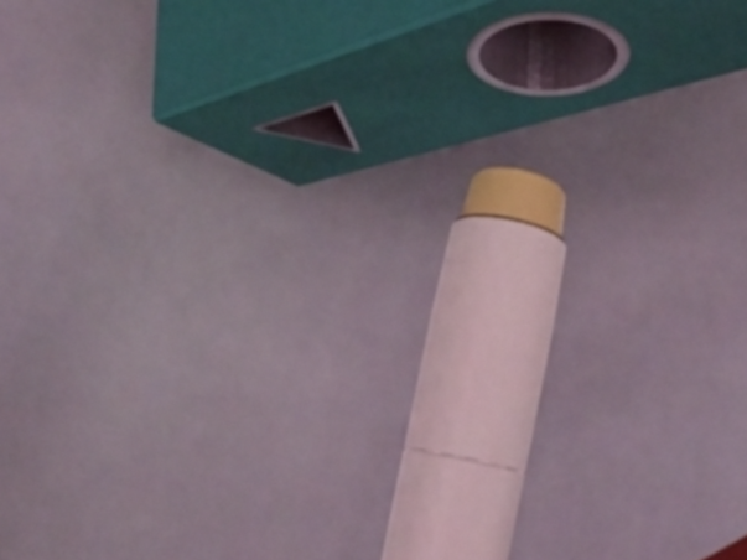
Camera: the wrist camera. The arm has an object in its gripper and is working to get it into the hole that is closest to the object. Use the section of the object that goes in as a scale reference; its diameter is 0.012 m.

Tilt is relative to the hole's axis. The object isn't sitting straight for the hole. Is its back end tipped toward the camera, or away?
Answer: Away
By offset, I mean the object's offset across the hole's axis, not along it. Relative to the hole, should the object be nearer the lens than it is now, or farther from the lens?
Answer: Nearer
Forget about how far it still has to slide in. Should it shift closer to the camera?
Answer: Yes
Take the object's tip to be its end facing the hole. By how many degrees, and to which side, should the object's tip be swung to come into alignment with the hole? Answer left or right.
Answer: 10 degrees, left
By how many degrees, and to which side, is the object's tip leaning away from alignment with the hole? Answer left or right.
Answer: 10 degrees, right
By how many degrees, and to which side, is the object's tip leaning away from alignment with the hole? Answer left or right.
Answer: 10 degrees, right
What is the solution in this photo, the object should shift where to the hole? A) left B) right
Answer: B
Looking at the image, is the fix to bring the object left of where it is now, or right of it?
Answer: The fix is to bring it right.
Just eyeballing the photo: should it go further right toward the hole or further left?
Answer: It should go further right.
